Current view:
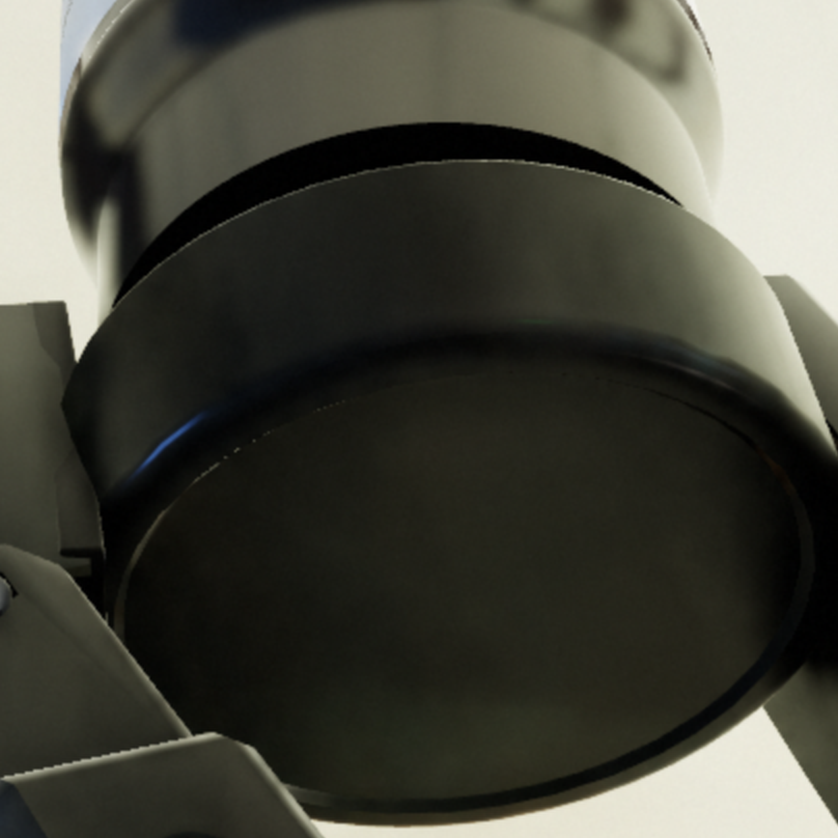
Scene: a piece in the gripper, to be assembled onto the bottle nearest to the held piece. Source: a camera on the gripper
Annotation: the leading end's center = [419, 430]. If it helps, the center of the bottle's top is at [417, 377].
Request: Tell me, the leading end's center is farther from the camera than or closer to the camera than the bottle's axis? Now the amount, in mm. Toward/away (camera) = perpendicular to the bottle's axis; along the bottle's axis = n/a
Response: 0.4 mm farther

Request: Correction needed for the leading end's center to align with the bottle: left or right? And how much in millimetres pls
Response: 0.3 mm right

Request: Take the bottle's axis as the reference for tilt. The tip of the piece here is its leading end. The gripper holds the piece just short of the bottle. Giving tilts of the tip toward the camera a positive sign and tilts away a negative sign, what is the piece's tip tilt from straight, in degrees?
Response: +4°

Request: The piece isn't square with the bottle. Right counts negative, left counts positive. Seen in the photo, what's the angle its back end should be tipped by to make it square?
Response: 3°

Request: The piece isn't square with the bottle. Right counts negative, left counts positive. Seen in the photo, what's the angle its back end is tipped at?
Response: -3°
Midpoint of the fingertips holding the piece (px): [365, 417]
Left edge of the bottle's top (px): [99, 416]
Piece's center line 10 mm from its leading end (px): [447, 558]
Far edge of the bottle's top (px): [448, 594]
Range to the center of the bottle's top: 16.0 cm
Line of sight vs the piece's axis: 49°
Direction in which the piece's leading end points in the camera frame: [-0.01, -0.67, 0.75]
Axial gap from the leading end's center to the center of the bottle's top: 4.3 mm
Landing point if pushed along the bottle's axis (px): [412, 382]
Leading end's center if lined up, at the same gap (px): [424, 424]
